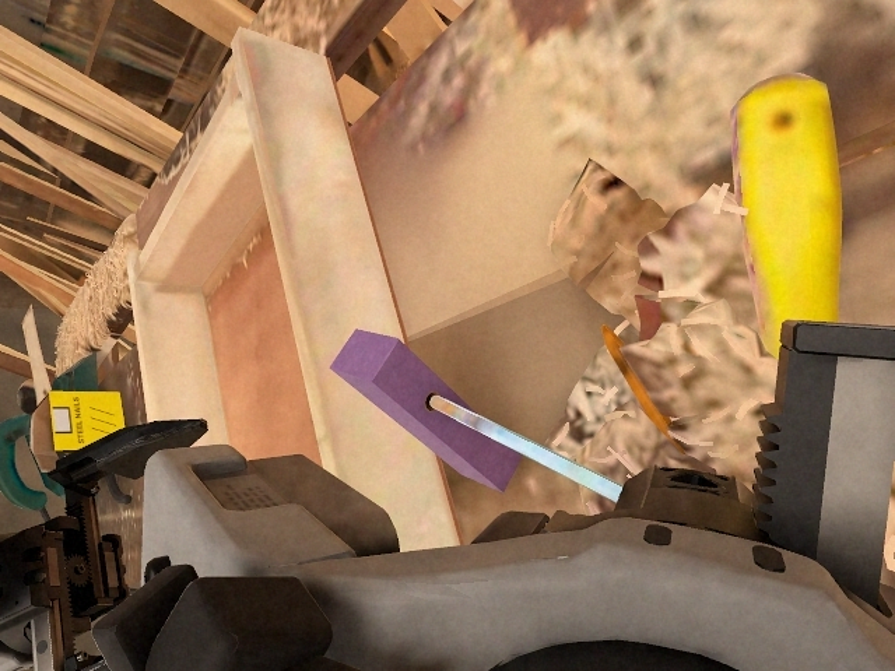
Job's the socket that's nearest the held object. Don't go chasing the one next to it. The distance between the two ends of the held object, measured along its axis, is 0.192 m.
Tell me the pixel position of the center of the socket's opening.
(432, 401)
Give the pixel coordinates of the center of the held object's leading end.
(434, 401)
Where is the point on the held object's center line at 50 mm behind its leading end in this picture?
(480, 424)
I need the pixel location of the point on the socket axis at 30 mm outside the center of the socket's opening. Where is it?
(475, 415)
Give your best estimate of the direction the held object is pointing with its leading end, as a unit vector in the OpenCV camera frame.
[-0.41, -0.09, 0.91]
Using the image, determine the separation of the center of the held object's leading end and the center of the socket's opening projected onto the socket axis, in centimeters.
0.10 cm
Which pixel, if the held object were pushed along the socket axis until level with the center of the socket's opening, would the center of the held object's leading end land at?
(433, 400)
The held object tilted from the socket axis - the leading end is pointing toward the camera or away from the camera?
Away
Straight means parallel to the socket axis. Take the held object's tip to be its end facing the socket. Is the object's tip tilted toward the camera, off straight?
No.
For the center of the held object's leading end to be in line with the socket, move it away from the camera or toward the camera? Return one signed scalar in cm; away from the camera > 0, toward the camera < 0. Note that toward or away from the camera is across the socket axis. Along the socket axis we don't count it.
-0.02
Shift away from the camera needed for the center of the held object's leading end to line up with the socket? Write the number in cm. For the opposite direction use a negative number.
-0.02
